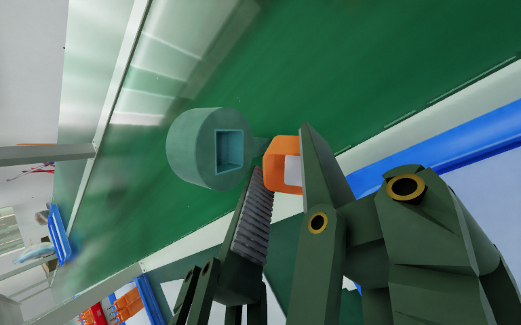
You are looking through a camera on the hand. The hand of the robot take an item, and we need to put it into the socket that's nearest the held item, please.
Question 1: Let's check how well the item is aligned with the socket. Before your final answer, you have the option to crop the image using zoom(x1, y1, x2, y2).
zoom(190, 100, 340, 250)
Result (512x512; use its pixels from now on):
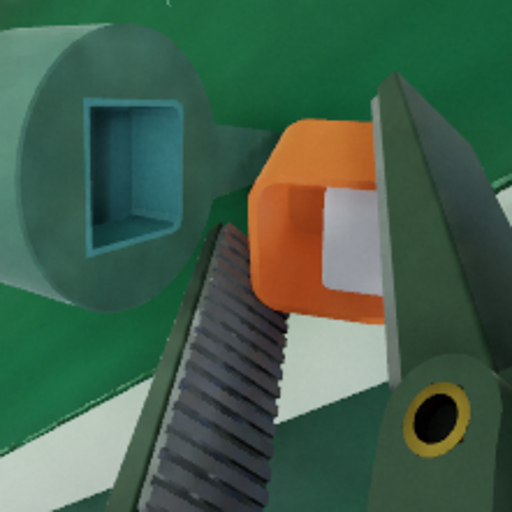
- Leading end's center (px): x=268, y=207
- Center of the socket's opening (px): x=139, y=172
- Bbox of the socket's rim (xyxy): [89, 105, 180, 249]
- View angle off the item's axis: 77 degrees
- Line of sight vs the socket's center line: 49 degrees
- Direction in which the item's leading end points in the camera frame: [-0.96, -0.10, 0.27]
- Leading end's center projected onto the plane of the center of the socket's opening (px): x=145, y=188
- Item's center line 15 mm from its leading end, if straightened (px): x=329, y=216
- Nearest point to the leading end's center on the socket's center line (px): x=263, y=189
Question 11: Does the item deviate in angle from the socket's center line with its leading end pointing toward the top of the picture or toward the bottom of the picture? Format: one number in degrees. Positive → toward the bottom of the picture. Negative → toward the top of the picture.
3
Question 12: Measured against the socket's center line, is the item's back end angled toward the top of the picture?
Yes
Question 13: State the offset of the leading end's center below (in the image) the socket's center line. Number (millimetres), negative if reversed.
3.8
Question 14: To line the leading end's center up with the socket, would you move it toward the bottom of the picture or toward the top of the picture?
Up
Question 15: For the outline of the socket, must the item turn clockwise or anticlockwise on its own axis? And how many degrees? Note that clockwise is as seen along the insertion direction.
Clockwise, 19 degrees
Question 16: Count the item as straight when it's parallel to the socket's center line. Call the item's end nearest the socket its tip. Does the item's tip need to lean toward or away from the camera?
It needs to lean away from the camera.
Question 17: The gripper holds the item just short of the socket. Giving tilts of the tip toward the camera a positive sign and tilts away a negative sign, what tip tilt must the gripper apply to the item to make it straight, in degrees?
-15°
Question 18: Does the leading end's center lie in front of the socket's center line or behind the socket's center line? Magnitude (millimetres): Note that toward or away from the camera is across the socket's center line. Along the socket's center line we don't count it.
Behind, 3.3 mm
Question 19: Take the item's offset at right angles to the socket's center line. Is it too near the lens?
No
